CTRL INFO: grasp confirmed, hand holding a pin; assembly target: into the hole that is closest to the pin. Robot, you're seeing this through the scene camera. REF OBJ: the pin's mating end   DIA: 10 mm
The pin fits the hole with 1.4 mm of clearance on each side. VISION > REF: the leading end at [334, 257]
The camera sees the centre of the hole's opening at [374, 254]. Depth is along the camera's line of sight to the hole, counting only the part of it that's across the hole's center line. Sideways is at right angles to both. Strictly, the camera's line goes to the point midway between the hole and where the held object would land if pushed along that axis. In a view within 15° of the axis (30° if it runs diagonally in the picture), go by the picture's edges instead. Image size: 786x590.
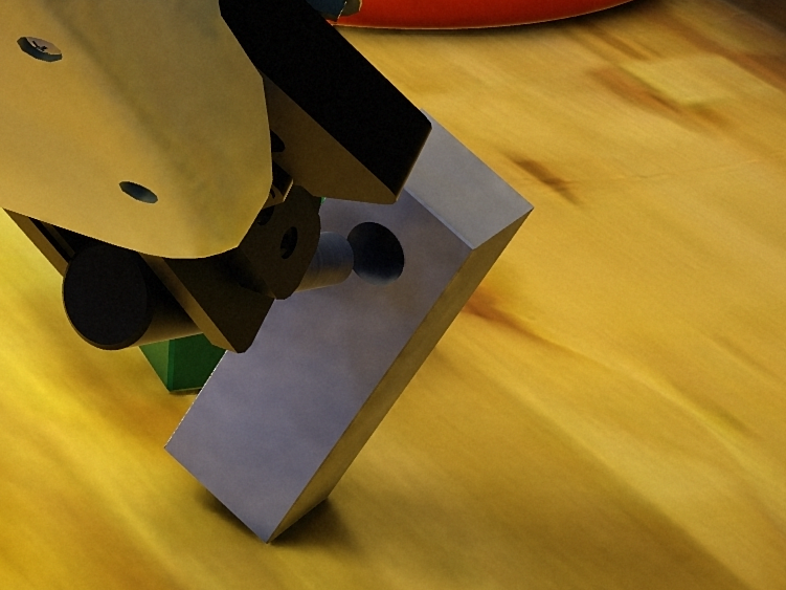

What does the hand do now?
Swing the pin's back end 11° down in the image and 11° away from the camera, pivoting on its leading end. Move the pin 3.6 mm down in the image. Then push it straight in.
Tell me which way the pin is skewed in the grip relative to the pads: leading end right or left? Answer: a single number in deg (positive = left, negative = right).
-1
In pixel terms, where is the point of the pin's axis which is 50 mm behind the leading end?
[191, 281]
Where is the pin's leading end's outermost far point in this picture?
[313, 270]
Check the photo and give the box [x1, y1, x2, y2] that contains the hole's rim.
[345, 222, 404, 285]
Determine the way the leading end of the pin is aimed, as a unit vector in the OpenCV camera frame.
[0.46, -0.09, 0.88]
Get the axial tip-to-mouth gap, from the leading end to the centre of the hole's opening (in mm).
9.9 mm
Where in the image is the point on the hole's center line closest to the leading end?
[347, 271]
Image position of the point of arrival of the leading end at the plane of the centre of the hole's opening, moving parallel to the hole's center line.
[361, 240]
